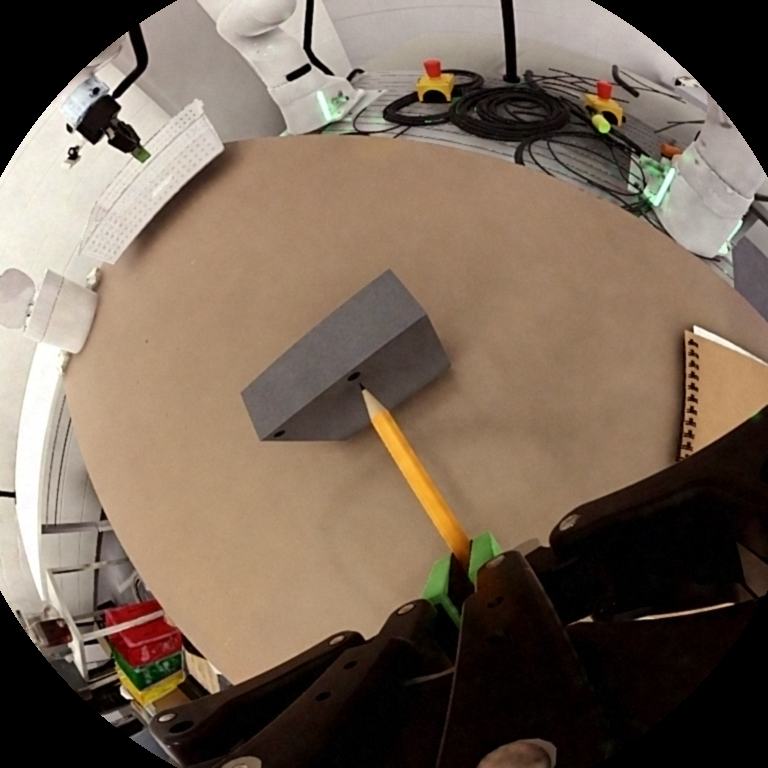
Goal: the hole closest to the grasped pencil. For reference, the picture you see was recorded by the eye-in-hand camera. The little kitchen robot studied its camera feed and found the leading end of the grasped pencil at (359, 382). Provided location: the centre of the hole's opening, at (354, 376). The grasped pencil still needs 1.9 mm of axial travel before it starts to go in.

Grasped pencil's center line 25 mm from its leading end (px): (391, 435)
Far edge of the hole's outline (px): (355, 378)
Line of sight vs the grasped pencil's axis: 69°
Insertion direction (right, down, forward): [-0.52, -0.80, 0.31]
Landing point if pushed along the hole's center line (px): (356, 378)
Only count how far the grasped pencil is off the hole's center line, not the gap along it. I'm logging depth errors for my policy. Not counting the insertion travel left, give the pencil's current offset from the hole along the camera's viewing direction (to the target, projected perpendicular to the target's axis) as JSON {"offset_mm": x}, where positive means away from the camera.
{"offset_mm": 3.4}
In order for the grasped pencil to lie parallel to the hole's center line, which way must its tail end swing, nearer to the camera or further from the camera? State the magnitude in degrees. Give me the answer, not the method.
0°
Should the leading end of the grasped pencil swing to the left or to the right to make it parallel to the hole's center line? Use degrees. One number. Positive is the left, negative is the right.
0
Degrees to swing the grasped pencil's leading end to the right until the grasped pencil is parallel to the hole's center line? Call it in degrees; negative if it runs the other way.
0
